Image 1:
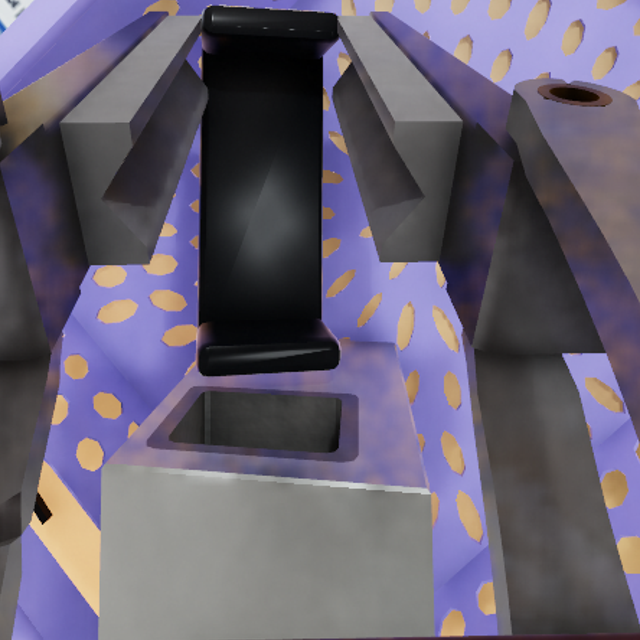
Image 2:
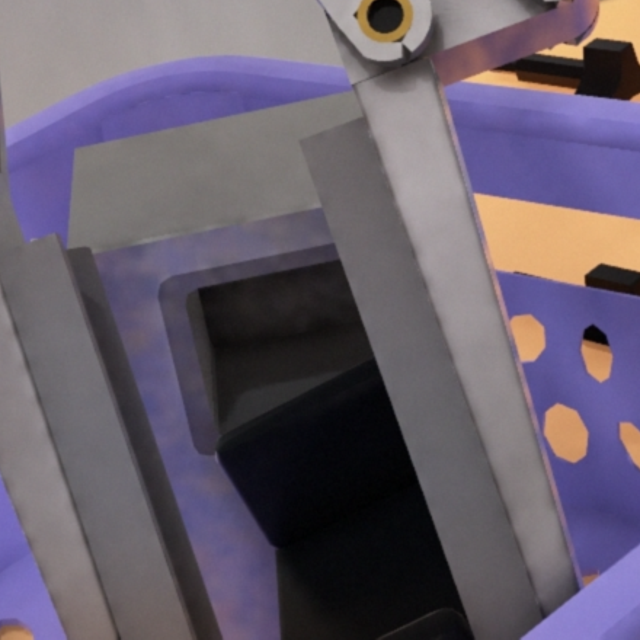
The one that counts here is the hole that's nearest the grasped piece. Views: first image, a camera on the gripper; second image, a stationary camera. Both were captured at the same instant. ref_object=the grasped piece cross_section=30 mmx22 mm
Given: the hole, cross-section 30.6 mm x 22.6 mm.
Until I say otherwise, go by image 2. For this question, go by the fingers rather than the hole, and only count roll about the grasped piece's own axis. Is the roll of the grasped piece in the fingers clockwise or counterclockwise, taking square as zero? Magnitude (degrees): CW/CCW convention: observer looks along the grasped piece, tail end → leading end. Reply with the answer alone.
8.3 degrees counterclockwise
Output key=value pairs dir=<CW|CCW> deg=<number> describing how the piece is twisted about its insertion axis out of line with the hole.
dir=CCW deg=17.5
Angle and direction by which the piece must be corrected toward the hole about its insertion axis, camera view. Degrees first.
17.5° clockwise
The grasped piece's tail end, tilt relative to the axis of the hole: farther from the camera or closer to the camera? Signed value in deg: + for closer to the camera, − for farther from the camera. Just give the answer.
0.8
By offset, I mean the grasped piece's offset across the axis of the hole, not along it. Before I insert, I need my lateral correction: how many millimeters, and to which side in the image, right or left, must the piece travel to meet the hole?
2.7 mm, left
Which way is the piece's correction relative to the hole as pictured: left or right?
Left
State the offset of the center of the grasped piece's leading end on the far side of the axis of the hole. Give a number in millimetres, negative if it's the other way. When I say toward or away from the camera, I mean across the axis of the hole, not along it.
13.2
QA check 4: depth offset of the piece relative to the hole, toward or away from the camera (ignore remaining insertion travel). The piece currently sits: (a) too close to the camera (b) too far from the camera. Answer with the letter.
b
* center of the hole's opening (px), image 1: (261, 417)
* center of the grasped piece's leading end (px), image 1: (264, 357)
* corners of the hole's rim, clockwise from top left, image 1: (203, 390), (342, 398), (338, 454), (164, 441)
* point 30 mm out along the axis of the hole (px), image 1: (261, 262)
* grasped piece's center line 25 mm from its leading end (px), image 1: (265, 244)
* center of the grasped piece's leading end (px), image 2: (345, 449)
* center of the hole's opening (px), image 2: (309, 343)
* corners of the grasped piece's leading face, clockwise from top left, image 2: (210, 435), (405, 335), (480, 463), (287, 558)
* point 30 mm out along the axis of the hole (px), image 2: (323, 443)
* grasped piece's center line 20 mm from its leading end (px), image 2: (354, 519)
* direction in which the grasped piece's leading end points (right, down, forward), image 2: [0.02, -0.39, 0.92]
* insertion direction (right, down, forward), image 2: [0.00, -0.40, 0.92]
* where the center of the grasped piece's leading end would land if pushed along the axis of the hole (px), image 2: (342, 426)
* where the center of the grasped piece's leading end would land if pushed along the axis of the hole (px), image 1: (264, 390)
